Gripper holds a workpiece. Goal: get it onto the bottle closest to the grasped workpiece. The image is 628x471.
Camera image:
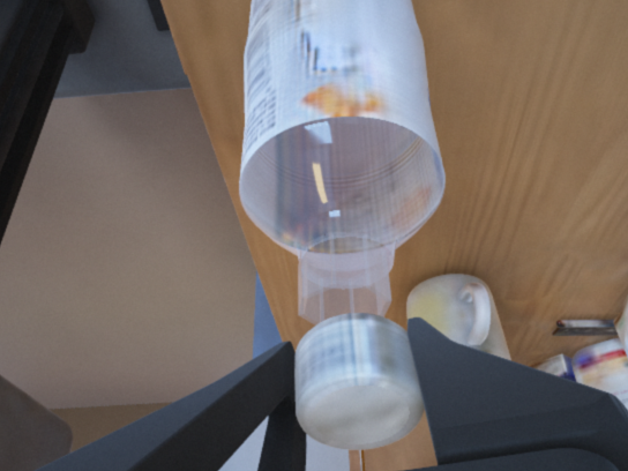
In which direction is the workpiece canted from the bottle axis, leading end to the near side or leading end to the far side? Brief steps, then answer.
If it were straight, the workpiece would be seen about 65° from end-on
It's seen about 48° from end-on
Its rear end leans 65 - 48 = 17° to the near side, so its leading end points to the far side
Answer: Far side

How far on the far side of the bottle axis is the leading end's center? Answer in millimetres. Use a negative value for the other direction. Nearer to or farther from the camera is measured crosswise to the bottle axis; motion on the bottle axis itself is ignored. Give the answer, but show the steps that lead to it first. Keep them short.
Leading end at (354, 350), bottle at (344, 308)
Gap along the axis ≈ 10.6 mm
Pushed straight on, it lands at (352, 313)
Its miss has a component of 5.2 px to the far side
Scale that way ≈ 1.9 px/mm
Offset = 5.2 / 1.9 = 2.7 mm
Answer: 2.7

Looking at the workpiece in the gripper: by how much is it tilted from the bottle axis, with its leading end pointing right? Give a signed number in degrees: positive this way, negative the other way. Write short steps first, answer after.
Leading end at (354, 350)
10 mm back along its center line: (357, 382)
If it were straight, that would be at (357, 389)
The difference has a component of 0.7 px right
At about 4.27 px/mm, that's 0.7 / 4.27 = 0.2 mm
Its rear end leans asin(0.2 / 10) = 1° that way, so its leading end points left
Answer: -1
